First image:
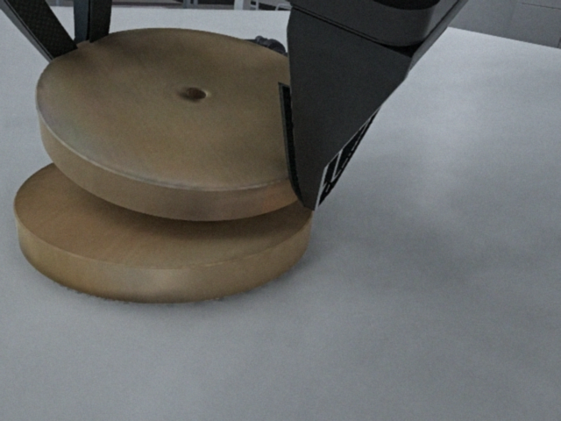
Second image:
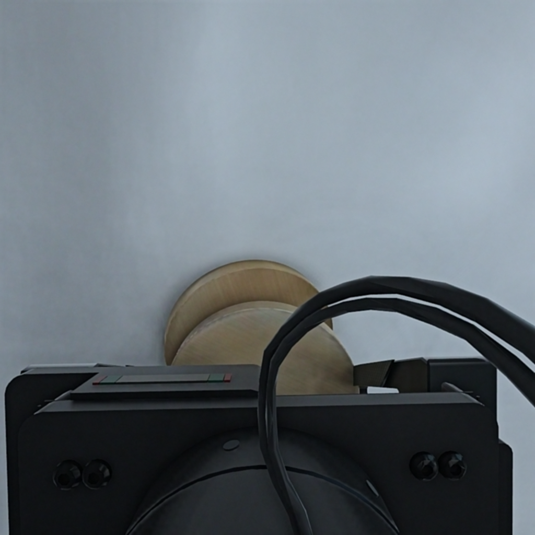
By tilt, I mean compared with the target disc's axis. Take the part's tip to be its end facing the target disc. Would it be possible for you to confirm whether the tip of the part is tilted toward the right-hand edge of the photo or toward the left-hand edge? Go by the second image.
It is tilted toward the right-hand edge.
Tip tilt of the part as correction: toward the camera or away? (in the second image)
As correction, the tip should be tilted 14° toward the camera.
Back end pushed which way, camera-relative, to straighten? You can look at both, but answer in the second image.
Away from the camera.
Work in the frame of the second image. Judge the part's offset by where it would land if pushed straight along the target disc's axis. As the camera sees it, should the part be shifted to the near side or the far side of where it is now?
the near side
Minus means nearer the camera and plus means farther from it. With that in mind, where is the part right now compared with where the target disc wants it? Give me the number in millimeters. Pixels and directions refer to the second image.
+12 mm
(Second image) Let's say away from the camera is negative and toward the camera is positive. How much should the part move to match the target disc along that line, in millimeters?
+12 mm
